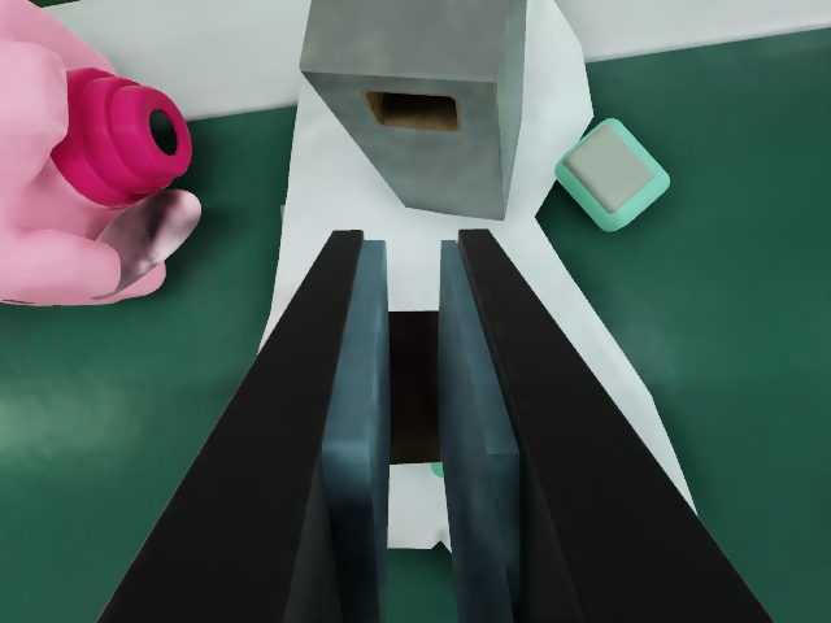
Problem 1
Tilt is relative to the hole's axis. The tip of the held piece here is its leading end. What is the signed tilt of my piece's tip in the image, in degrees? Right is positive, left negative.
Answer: -10.9°
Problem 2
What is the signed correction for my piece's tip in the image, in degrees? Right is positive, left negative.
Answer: 10.9°
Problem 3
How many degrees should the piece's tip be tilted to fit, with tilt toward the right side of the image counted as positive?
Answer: 10.9°
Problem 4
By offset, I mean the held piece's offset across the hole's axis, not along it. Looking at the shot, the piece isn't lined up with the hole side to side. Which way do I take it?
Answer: Left
